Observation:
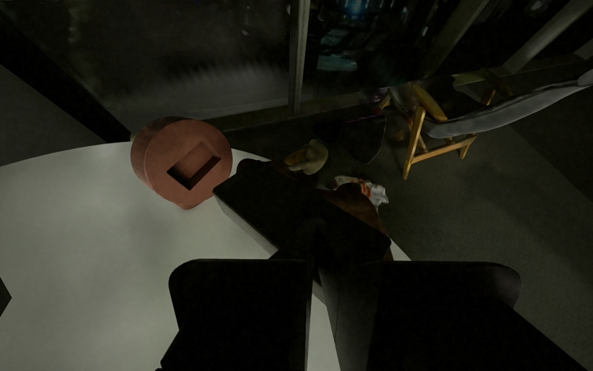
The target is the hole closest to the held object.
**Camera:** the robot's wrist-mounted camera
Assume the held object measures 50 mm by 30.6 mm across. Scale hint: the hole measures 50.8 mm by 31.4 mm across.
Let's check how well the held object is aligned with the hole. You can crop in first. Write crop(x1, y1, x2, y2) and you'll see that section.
crop(120, 60, 350, 290)
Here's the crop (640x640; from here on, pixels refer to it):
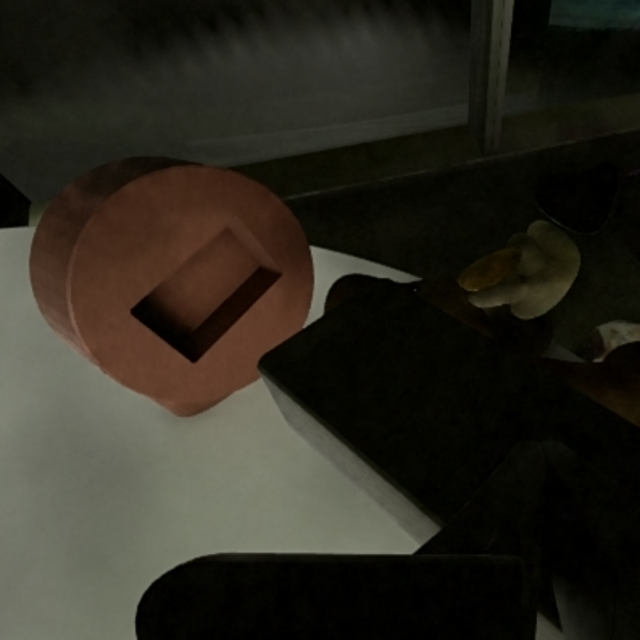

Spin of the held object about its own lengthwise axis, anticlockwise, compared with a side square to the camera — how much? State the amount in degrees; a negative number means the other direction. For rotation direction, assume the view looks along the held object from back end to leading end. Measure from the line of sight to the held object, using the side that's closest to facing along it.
-23

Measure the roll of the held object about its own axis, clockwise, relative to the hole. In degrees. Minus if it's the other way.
+12

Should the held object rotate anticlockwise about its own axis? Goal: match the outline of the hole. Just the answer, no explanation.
Yes

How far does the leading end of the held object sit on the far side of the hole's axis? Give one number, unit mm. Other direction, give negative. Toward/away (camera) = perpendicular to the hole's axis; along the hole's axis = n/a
+5

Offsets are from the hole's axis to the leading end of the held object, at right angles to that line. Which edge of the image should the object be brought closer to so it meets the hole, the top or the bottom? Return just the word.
top

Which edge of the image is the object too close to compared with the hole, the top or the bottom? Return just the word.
bottom

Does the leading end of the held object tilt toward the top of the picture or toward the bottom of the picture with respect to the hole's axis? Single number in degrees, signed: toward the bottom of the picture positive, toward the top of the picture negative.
-10

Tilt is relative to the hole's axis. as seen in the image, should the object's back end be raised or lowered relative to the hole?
it should be raised.

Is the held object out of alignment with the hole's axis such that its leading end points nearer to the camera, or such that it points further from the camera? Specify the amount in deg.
5° nearer

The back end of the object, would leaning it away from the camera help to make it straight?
No
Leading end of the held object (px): (334, 347)
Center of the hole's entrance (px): (215, 290)
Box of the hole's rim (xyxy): [127, 215, 284, 364]
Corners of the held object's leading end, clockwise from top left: (253, 358), (380, 274), (395, 339), (287, 420)
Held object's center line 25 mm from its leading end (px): (386, 385)
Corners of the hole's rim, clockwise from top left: (127, 311), (236, 215), (284, 273), (194, 364)
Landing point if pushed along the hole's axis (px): (225, 299)
